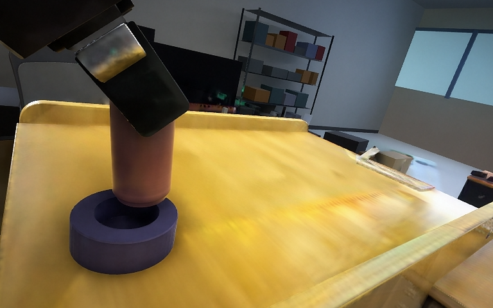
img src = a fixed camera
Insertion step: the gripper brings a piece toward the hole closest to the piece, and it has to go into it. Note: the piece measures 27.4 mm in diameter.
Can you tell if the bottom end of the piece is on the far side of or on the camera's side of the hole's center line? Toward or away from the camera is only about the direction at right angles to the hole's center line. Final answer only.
Far side
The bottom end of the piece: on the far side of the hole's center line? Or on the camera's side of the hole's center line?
Far side
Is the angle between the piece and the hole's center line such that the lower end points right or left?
Right
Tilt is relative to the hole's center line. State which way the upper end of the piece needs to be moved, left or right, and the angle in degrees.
Right, 4 degrees
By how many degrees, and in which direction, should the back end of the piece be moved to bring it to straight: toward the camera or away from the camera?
4°, away from the camera
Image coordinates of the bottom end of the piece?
(142, 193)
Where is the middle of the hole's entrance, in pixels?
(128, 210)
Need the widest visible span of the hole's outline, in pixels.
66 px
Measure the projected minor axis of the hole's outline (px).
33 px
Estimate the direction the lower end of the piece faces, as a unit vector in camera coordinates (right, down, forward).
[-0.17, 0.90, 0.40]
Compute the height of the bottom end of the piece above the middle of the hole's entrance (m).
0.004 m
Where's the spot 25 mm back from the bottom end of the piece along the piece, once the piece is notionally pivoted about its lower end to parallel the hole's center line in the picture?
(147, 147)
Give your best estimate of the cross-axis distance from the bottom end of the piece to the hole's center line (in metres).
0.011 m
